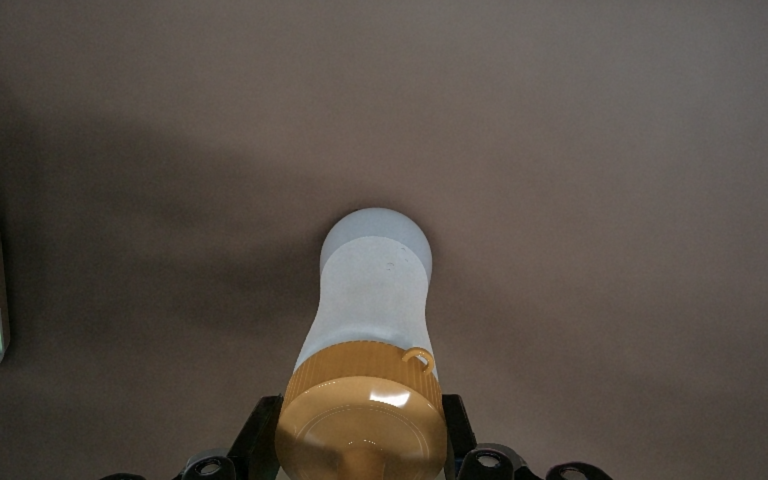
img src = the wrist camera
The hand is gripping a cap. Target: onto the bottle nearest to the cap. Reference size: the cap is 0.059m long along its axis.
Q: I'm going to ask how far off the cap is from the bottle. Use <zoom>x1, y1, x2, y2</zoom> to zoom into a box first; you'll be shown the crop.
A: <zoom>190, 170, 500, 480</zoom>
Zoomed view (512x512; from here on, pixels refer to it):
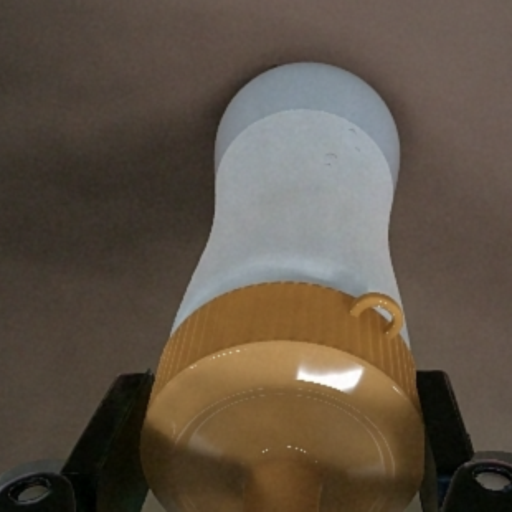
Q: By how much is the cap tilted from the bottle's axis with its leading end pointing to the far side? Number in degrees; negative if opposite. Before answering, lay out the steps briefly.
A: If it were straight, the cap would be seen about 39° from end-on
It's seen about 42° from end-on
Its tail end leans 42 - 39 = 3° to the far side, so its leading end points to the near side
So: -3
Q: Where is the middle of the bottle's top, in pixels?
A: (288, 376)
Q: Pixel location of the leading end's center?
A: (287, 389)
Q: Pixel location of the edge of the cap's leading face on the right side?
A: (416, 398)
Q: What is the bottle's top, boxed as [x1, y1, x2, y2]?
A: [169, 271, 406, 471]
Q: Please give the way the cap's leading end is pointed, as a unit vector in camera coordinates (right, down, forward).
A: [0.00, -0.38, 0.93]
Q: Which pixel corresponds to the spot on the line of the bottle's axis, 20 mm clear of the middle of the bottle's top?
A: (281, 446)
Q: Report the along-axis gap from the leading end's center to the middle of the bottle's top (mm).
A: 4.2 mm
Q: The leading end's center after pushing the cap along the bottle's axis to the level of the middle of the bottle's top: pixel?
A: (288, 376)
